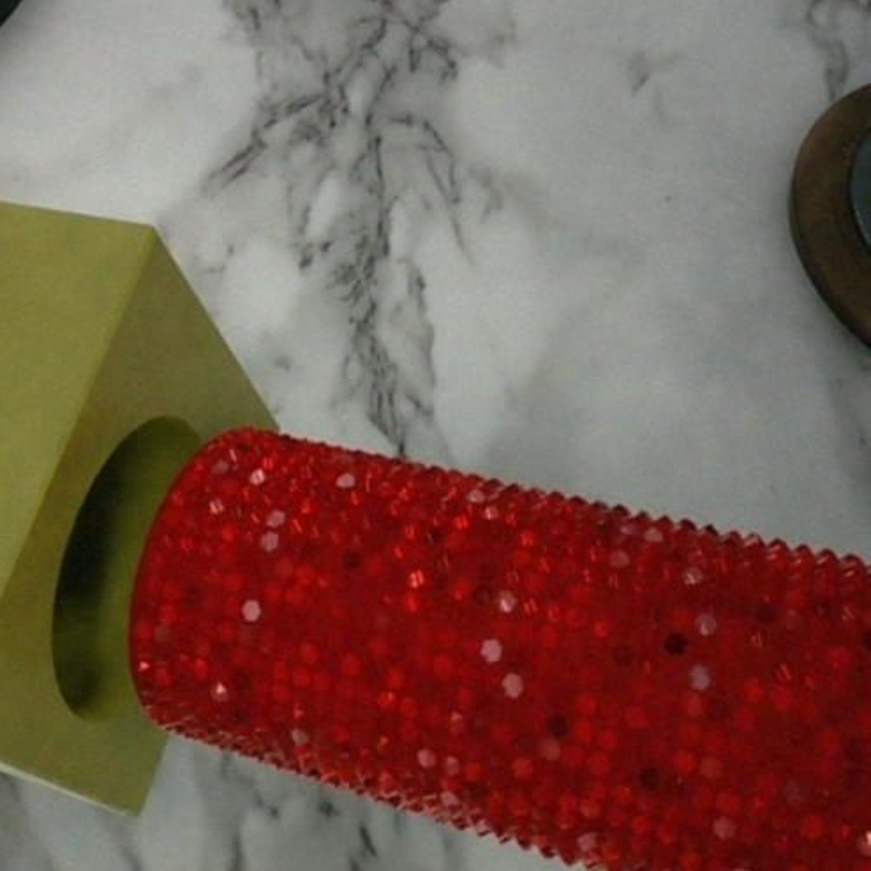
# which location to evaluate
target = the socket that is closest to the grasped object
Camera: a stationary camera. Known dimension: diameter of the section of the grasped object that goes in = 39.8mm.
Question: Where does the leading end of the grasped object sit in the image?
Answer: (199, 572)
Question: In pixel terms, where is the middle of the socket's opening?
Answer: (139, 567)
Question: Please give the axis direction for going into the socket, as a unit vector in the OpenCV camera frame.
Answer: [-0.92, -0.18, 0.35]
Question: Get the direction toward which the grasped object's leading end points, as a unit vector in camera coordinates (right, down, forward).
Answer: [-0.91, -0.18, 0.37]
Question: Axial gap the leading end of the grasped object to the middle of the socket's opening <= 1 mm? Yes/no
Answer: no
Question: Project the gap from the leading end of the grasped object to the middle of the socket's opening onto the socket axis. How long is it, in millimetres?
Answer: 9.3 mm
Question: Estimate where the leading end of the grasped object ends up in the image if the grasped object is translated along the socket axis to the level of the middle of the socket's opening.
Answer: (136, 556)
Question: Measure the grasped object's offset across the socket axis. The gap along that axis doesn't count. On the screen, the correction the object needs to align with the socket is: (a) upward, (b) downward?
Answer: (b) downward
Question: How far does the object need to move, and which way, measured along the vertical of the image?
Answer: 1.3 mm toward the bottom
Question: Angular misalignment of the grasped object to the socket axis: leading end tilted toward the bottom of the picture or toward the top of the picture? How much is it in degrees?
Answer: 0°
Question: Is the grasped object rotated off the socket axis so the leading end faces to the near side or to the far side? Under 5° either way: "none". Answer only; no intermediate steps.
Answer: none
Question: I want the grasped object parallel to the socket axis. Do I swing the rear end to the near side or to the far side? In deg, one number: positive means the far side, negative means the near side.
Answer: 1
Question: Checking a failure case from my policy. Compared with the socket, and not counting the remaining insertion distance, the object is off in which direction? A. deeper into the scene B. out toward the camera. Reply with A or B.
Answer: B
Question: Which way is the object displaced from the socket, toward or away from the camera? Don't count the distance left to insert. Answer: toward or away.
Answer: toward
